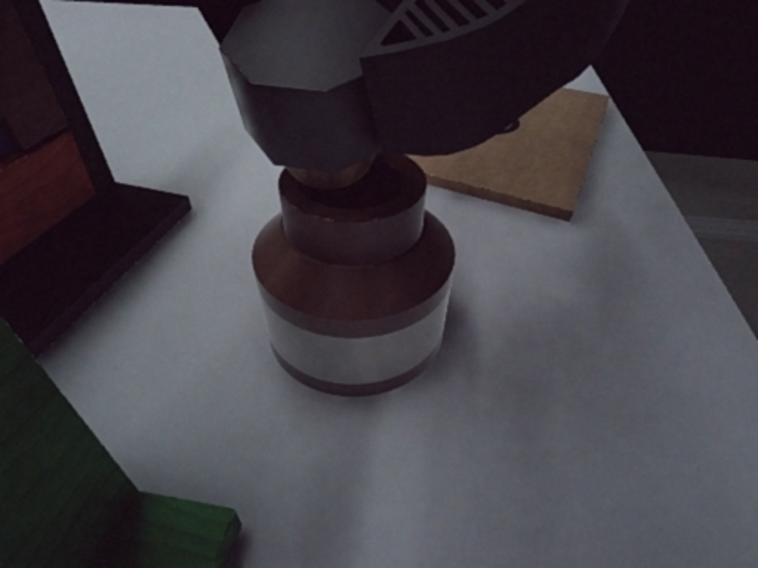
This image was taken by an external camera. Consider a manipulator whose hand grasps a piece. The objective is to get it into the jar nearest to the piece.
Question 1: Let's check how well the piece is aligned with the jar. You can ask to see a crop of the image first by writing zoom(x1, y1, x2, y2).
zoom(180, 0, 470, 290)
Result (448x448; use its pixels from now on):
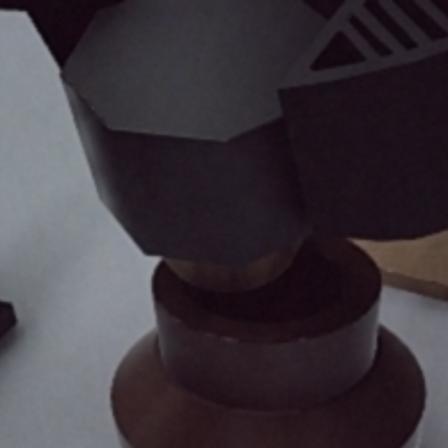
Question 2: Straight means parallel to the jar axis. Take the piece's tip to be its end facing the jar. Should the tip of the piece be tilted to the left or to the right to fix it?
The tip should be tilted to the left.
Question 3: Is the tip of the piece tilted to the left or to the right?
The tip is tilted to the right.
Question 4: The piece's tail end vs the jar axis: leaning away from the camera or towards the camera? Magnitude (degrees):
15.2° towards
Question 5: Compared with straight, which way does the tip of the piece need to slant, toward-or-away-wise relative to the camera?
Toward the camera
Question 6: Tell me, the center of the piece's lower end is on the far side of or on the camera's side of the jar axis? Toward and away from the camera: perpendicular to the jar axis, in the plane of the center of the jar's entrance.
Far side
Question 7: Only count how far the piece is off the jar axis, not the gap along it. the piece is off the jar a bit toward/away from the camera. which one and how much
away, 1.8 mm
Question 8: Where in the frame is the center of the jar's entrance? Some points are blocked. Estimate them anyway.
x=267, y=274
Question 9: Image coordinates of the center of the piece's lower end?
x=232, y=244
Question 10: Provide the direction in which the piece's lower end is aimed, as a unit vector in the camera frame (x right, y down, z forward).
[0.01, 0.52, 0.85]
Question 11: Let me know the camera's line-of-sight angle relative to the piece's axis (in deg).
46.6
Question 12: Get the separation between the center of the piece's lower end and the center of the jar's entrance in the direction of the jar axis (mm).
4.1
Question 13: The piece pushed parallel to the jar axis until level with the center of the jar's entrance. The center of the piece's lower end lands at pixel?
x=233, y=269
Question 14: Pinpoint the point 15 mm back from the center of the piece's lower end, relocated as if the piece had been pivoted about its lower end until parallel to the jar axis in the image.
x=225, y=140
